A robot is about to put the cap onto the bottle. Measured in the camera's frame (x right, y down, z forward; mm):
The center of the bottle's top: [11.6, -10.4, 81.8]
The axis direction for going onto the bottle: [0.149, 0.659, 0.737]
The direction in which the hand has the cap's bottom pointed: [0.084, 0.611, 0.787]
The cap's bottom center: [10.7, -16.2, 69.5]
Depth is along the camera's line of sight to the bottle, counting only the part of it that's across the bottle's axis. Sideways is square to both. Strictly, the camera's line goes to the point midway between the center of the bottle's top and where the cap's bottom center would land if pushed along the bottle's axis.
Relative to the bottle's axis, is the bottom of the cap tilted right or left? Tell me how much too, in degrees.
4.0 degrees left
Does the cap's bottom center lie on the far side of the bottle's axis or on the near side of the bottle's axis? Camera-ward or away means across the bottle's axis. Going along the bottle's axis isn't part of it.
Near side
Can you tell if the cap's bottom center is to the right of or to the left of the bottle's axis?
Right
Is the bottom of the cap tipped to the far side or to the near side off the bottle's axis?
Far side
